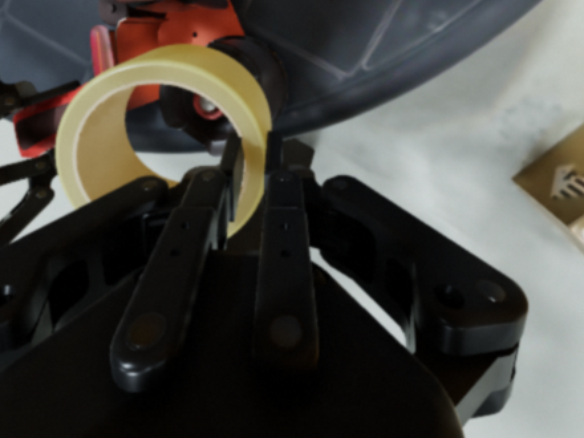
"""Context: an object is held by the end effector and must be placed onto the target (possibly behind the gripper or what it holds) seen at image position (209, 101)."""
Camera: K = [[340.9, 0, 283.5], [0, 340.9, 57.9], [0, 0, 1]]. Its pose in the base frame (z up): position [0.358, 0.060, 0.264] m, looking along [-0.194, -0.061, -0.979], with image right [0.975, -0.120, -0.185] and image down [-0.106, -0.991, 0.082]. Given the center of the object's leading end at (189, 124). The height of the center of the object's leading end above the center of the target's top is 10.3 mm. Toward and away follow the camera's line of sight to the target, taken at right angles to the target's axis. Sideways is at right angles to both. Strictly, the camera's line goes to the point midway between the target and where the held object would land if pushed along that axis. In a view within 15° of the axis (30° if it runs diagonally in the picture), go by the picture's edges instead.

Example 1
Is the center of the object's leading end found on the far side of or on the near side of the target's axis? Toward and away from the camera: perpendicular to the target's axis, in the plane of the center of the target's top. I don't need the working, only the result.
far side
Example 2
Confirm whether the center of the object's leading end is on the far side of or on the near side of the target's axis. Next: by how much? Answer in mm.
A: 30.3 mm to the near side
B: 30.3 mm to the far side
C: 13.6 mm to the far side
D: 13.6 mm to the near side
C
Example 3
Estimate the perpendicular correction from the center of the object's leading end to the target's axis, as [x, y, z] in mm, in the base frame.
[10.2, 11.0, 0.0]
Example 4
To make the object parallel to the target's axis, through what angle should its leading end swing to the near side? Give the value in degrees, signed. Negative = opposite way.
+7
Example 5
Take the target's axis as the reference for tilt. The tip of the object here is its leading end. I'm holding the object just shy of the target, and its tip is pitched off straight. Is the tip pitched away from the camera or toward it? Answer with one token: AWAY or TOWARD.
AWAY
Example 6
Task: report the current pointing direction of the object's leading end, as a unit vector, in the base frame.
[-0.18, 0.13, -0.98]
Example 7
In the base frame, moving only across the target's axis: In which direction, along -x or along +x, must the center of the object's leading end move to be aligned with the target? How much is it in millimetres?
+x, 10.2 mm
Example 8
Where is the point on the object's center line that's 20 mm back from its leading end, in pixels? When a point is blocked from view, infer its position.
(179, 138)
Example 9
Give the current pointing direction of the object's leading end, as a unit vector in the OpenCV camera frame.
[-0.01, -0.19, 0.98]
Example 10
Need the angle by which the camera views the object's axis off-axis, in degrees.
26°
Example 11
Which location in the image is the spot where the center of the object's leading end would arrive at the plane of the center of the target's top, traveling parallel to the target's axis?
(196, 120)
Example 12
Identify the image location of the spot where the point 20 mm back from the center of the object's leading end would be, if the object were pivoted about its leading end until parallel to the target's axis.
(172, 134)
